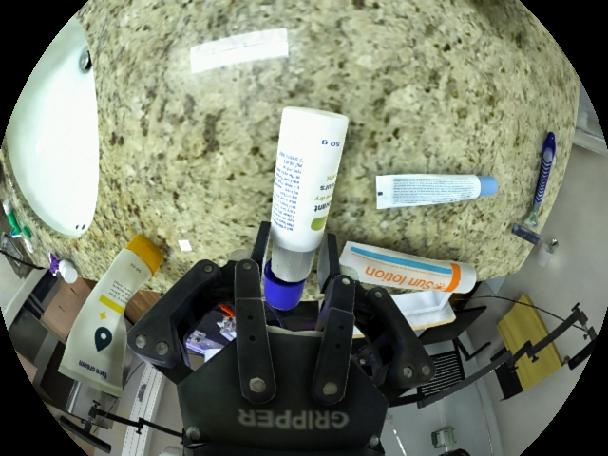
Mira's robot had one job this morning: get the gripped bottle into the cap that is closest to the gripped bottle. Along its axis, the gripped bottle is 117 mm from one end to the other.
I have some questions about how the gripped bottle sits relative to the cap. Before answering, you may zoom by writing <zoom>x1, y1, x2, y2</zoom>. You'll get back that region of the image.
<zoom>190, 90, 400, 300</zoom>
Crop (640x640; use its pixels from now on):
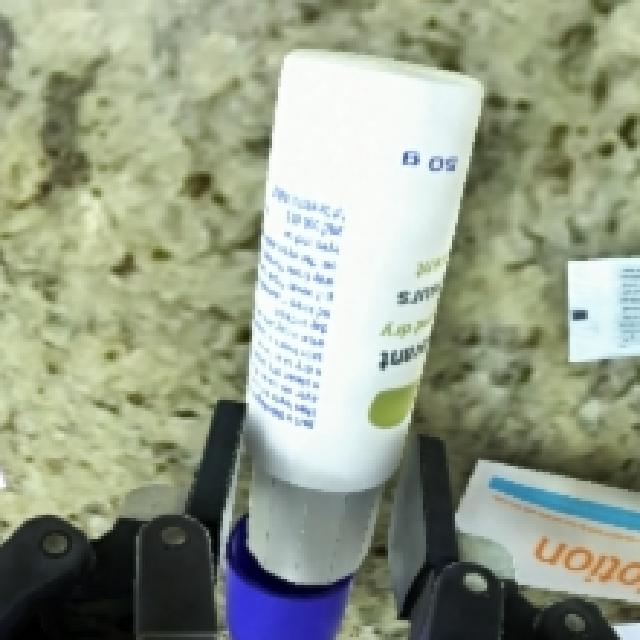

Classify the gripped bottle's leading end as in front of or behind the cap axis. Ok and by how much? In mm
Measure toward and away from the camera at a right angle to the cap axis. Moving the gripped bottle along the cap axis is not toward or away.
2.4 mm in front

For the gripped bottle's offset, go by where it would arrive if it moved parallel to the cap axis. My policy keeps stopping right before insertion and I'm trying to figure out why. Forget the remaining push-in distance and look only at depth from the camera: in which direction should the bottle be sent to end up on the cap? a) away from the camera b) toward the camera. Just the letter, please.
a
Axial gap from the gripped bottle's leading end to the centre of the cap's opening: 7.2 mm
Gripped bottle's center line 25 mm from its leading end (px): (319, 466)

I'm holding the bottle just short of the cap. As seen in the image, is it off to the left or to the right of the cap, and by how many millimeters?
To the right, 3.2 mm
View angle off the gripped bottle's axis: 44°
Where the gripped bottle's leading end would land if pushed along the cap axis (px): (304, 556)
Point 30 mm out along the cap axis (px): (306, 464)

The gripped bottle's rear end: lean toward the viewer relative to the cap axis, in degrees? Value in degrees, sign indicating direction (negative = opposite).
1
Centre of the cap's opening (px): (293, 548)
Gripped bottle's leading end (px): (307, 538)

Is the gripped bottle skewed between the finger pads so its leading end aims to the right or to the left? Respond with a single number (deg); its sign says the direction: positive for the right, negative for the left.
4
